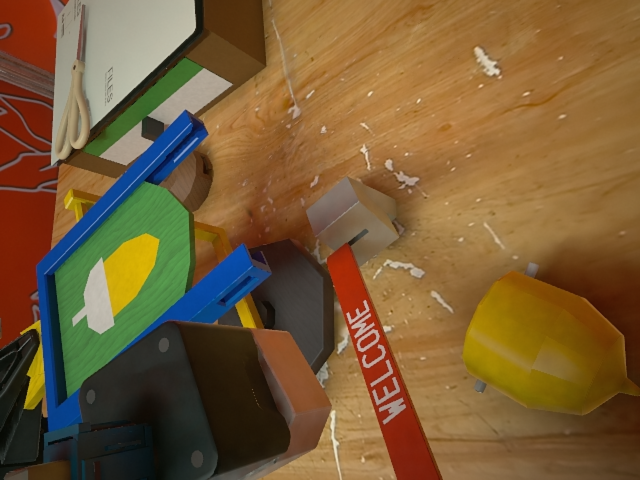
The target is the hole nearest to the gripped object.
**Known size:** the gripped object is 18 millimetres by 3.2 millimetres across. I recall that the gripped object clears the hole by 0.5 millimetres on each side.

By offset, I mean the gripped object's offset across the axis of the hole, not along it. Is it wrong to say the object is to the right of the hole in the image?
Yes
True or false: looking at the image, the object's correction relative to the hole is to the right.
True
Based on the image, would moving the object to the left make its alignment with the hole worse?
Yes
